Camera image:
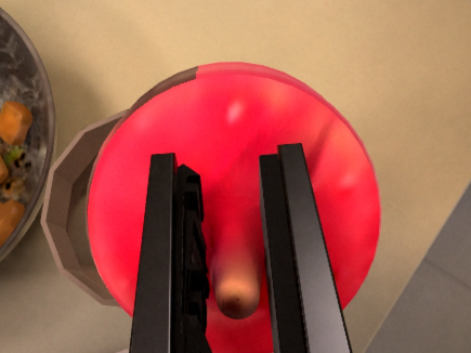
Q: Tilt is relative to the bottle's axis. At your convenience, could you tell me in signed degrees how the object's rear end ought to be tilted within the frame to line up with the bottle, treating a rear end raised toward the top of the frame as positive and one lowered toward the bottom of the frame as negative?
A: +22.6°
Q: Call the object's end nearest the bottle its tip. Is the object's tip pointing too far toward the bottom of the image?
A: No
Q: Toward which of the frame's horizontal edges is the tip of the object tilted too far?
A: Toward the top edge
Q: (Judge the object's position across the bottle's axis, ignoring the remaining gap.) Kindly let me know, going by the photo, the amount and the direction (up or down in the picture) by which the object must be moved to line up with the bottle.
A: Up, 0.8 mm
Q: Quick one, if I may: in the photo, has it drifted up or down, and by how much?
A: Down, 0.8 mm
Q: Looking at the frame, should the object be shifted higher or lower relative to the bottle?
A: Higher
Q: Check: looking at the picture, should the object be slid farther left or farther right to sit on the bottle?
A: Farther left
